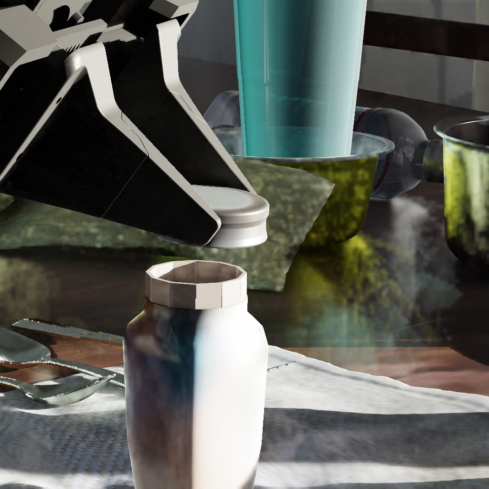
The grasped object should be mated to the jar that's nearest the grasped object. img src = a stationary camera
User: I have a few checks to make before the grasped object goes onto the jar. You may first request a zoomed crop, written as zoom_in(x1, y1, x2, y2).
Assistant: zoom_in(80, 110, 280, 310)
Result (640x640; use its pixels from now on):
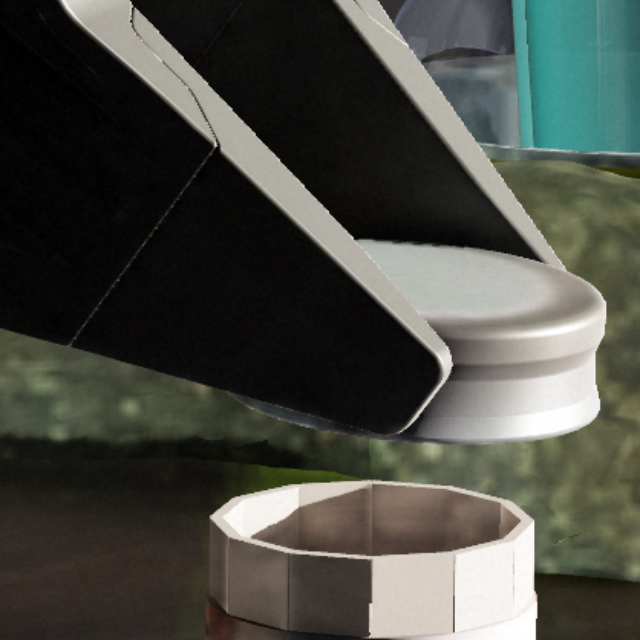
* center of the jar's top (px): (372, 518)
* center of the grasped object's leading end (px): (409, 395)
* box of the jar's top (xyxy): [213, 481, 530, 558]
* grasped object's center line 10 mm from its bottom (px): (416, 307)
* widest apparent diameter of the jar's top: 318 px
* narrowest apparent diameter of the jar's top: 77 px
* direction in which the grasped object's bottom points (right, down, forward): [-0.09, 0.96, 0.25]
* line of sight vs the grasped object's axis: 76°
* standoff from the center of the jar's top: 14.8 mm
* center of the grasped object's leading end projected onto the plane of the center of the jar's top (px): (407, 524)
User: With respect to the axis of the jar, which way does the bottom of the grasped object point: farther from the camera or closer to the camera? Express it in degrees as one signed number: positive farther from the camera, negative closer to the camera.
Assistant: 2
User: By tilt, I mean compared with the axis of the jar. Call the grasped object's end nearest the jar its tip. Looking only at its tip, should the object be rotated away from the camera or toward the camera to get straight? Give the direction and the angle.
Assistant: Toward the camera, 2°
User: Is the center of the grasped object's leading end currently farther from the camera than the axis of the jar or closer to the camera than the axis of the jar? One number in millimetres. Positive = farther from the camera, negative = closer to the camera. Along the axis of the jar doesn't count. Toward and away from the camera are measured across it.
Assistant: -2.5
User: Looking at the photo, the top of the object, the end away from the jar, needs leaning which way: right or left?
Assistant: left
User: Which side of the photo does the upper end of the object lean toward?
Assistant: The right.
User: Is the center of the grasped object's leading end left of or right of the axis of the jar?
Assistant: right
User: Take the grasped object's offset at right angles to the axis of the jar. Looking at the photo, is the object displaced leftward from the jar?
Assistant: No
